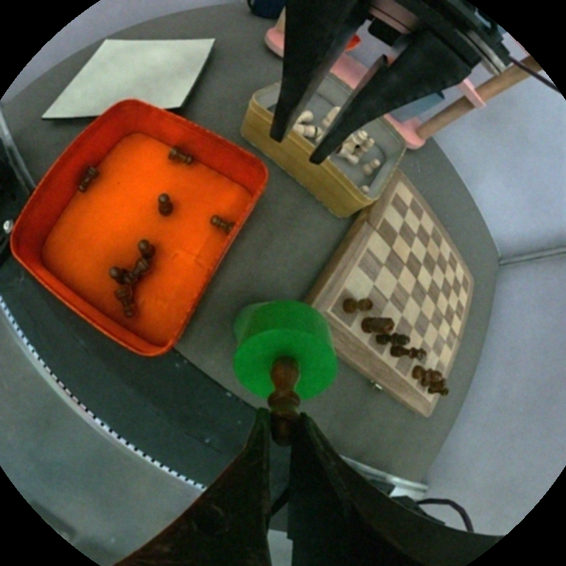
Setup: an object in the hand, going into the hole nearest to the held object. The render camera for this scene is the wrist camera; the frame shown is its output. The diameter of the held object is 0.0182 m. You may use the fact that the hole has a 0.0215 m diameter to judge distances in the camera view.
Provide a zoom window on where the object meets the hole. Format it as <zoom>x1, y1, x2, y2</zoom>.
<zoom>210, 280, 390, 460</zoom>
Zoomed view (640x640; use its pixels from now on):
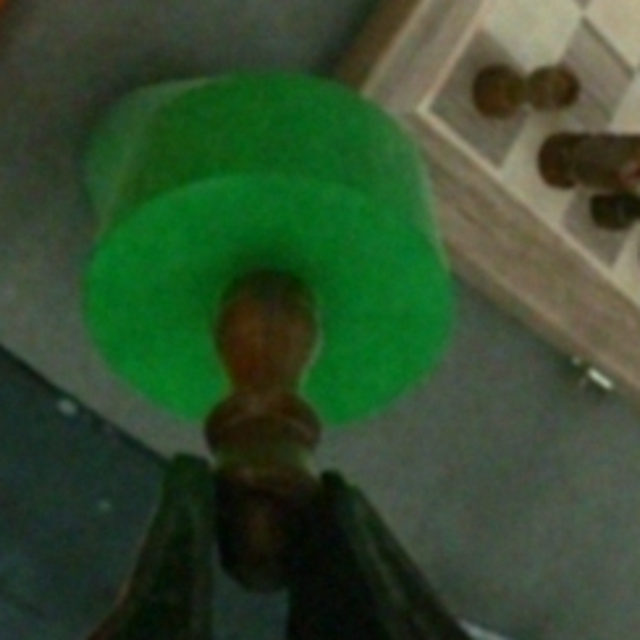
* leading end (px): (267, 308)
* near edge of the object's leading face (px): (269, 266)
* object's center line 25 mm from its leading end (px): (264, 410)
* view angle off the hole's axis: 46 degrees
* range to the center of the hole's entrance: 15.5 cm
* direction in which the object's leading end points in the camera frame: [0.03, -0.30, 0.95]
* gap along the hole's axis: 5.1 mm
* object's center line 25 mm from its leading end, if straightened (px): (261, 422)
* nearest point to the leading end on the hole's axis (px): (265, 346)
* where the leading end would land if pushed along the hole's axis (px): (268, 288)
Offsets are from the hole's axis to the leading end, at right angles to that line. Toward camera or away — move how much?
9.7 mm away from the camera.
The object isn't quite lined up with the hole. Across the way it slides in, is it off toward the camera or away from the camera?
toward
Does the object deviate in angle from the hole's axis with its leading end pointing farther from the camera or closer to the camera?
farther
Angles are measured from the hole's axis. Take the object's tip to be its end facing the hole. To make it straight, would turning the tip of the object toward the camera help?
Yes
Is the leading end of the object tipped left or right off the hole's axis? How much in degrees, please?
1 degree left
